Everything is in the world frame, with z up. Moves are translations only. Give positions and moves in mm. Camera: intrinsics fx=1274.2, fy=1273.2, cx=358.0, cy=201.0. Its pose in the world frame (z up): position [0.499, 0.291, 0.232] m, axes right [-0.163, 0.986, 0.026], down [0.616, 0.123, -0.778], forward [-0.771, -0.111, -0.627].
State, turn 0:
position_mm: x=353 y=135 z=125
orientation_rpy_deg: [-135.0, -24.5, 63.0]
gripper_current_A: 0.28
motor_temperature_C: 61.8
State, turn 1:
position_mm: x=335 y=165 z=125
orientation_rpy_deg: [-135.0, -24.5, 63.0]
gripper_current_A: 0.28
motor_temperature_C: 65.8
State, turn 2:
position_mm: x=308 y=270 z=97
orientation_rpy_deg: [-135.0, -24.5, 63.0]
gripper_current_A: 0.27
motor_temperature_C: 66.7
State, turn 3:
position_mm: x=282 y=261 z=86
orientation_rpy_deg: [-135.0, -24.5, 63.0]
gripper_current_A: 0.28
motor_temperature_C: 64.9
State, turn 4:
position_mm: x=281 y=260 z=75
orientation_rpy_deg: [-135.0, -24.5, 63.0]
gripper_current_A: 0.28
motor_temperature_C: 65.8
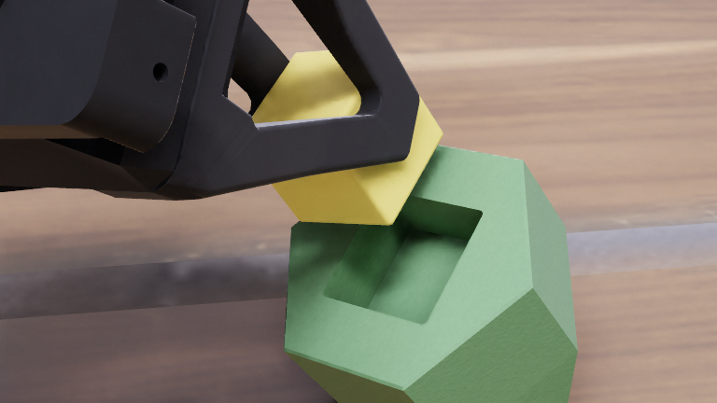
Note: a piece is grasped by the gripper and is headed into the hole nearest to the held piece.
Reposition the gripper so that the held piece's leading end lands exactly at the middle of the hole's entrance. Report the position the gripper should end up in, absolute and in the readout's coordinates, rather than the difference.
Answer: x=296 y=269 z=68
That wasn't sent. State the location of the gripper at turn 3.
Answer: x=282 y=261 z=86
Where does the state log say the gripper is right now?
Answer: x=281 y=260 z=75
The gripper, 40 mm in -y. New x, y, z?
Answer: x=281 y=220 z=75
